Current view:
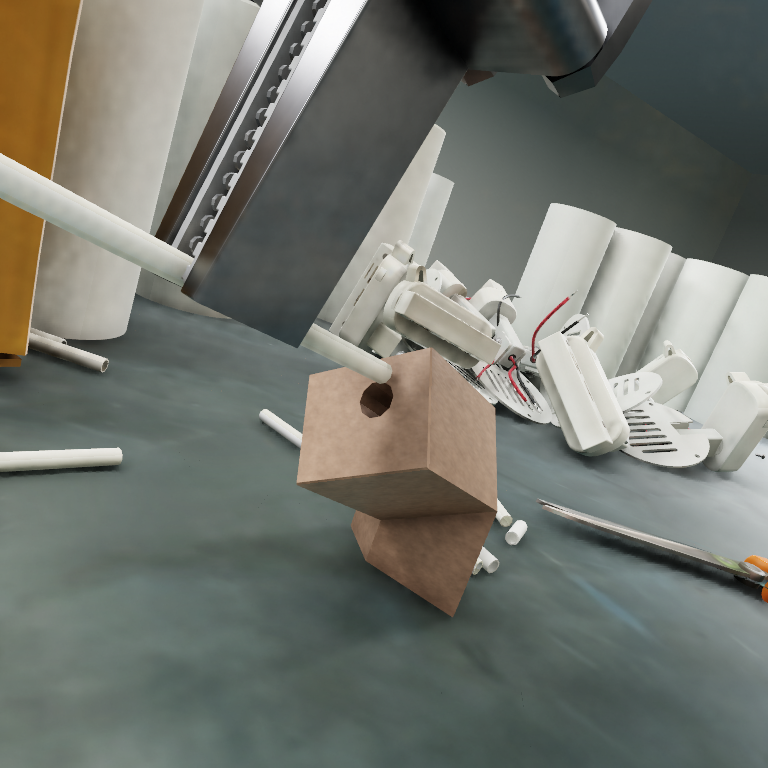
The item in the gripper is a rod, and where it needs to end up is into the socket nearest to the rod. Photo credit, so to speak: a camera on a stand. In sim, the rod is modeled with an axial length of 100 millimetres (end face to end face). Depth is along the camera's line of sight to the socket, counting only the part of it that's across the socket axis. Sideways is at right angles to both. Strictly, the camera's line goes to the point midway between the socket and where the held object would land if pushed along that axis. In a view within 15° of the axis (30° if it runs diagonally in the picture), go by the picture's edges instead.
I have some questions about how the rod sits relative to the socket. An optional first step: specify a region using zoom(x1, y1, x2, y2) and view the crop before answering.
zoom(300, 310, 460, 470)
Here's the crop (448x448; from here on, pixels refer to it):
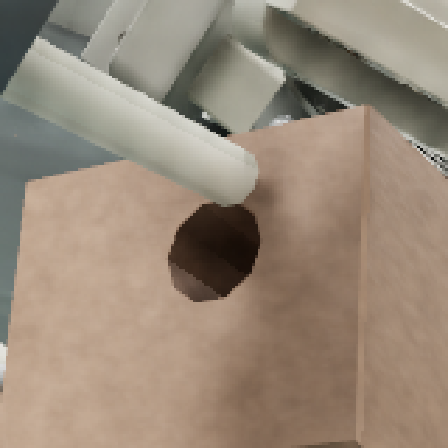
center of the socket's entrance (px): (213, 250)
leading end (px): (232, 177)
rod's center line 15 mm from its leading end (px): (122, 120)
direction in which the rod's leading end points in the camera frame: [0.57, 0.28, 0.77]
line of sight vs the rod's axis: 40°
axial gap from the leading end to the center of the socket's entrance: 2.6 mm
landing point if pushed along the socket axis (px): (248, 189)
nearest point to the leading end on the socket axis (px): (197, 238)
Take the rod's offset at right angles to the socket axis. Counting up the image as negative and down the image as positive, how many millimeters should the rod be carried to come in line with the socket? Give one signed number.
+6.0 mm
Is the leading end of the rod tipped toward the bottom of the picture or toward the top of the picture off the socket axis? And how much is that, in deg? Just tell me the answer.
7° up
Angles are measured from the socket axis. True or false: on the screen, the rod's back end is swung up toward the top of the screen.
False
